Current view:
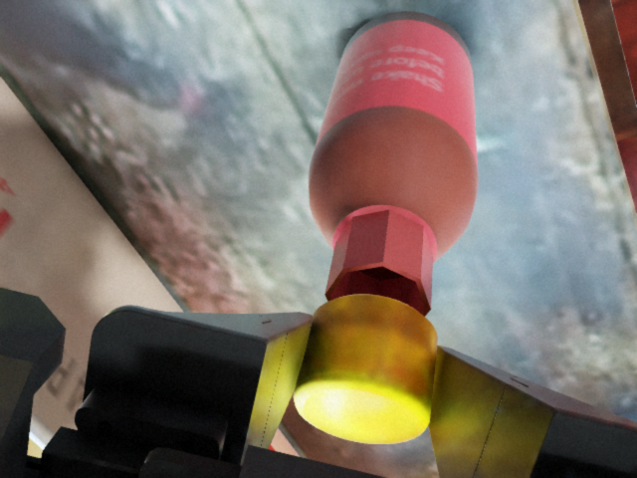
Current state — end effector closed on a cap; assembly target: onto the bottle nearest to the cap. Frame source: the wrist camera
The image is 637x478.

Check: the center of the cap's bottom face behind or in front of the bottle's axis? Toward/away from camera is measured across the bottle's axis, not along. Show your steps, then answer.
Leading end at (374, 326), bottle at (377, 302)
Gap along the axis ≈ 5.3 mm
Pushed straight on, it lands at (376, 313)
Its miss has a component of 11.2 px away from the viewer
Scale that way ≈ 2.65 px/mm
Offset = 11.2 / 2.65 = 4.2 mm
Final answer: Behind
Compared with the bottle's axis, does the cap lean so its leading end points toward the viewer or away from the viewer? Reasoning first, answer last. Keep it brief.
If it were straight, the cap would be seen about 45° from end-on
It's seen about 58° from end-on
Its rear end leans 58 - 45 = 13° away from the viewer, so its leading end points toward the viewer
Final answer: Toward
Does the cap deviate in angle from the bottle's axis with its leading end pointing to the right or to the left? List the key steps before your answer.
Leading end at (374, 326)
20 mm back along its center line: (363, 393)
If it were straight, that would be at (367, 384)
The difference has a component of 3.0 px to the left
At about 4.03 px/mm, that's 3.0 / 4.03 = 0.7 mm
Its rear end leans asin(0.7 / 20) = 2° that way, so its leading end points to the right
Final answer: Right
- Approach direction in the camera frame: [0.15, -0.62, 0.77]
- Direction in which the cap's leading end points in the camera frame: [0.19, -0.76, 0.62]
